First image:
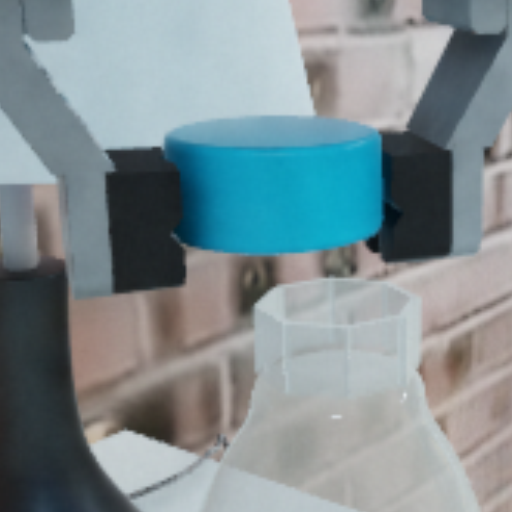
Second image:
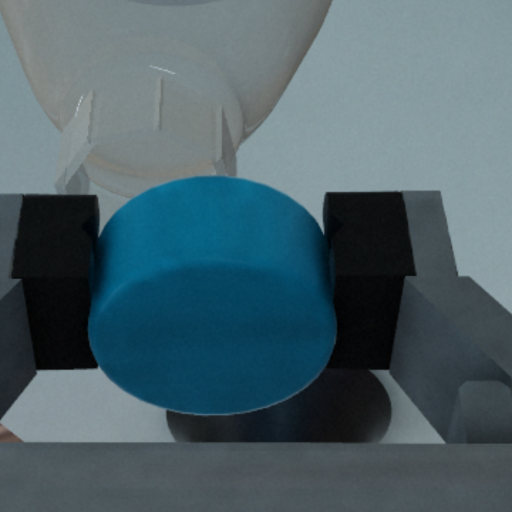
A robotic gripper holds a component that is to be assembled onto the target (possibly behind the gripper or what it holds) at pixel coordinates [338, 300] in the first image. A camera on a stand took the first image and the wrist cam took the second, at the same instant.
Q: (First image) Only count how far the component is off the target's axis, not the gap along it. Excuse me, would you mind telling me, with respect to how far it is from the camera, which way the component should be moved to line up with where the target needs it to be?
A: Farther from the camera

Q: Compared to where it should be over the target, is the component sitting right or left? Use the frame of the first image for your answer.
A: left

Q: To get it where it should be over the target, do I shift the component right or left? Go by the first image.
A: right
